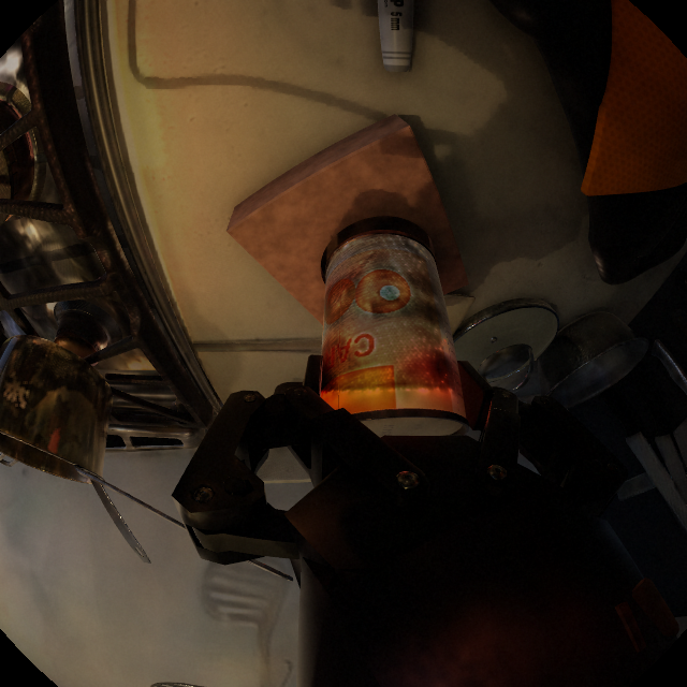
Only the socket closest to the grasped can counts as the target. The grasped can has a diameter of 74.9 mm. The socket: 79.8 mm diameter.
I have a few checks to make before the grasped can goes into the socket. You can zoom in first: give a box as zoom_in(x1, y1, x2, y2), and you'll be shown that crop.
zoom_in(190, 170, 540, 520)
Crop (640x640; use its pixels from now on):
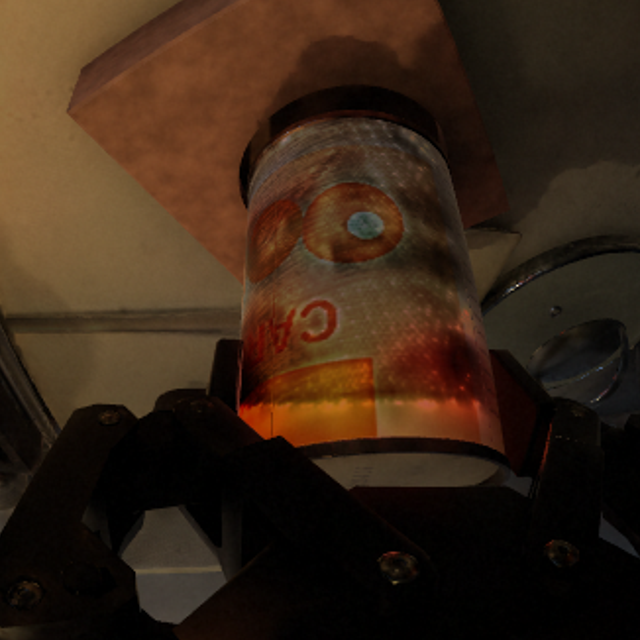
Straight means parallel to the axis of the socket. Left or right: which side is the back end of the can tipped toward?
Left
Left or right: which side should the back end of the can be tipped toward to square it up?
Right
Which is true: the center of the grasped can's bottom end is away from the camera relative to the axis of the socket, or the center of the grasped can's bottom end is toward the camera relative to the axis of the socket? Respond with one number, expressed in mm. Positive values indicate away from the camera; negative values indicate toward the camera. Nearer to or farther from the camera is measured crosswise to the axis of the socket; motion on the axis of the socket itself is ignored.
-0.1
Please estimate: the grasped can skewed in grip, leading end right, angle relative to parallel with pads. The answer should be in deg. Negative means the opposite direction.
0
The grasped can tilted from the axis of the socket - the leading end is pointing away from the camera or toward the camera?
Toward
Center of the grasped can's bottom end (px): (350, 190)
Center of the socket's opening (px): (345, 176)
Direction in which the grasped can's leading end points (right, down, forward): [0.01, -0.85, 0.52]
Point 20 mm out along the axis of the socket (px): (356, 212)
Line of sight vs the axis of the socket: 41°
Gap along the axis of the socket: 8.1 mm
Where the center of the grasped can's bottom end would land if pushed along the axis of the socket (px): (346, 176)
